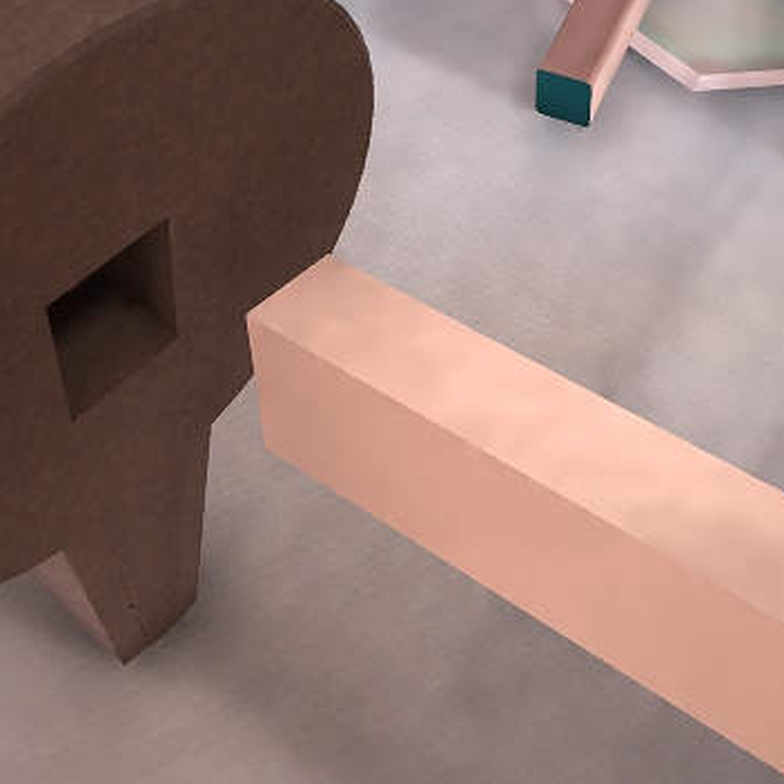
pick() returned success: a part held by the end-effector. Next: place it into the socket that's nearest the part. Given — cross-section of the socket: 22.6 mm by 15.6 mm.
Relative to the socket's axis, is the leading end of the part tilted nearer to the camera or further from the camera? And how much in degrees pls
further, 13°
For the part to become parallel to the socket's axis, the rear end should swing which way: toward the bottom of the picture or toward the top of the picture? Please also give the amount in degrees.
down, 8°
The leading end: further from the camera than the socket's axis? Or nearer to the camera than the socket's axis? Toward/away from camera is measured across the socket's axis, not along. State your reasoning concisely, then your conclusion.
Leading end at (295, 352), socket at (117, 324)
Gap along the axis ≈ 15.2 mm
Pushed straight in, it lands at (194, 267)
Its miss has a component of 20.2 px further from the camera
Scale that way ≈ 4.26 px/mm
Offset = 20.2 / 4.26 = 4.7 mm
Answer: further
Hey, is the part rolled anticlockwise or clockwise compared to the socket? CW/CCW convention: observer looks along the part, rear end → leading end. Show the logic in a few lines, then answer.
Across its leading end, its midline runs from (255, 384) to (334, 323)
Matched to the socket, that would run from (256, 388) to (333, 318)
So it's rolled about 7° clockwise
Answer: clockwise
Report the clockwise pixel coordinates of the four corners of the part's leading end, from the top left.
(245, 314), (328, 253), (339, 386), (265, 447)
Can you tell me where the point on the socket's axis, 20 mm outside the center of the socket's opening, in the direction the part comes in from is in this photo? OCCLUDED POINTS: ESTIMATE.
(254, 444)
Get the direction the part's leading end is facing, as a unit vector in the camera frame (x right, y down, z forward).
[-0.77, -0.44, 0.46]
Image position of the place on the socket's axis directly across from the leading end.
(220, 414)
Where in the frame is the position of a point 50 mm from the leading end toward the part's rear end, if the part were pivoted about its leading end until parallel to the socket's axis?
(672, 670)
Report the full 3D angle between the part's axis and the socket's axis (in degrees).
15°
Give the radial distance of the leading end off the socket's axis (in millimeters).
10.9 mm
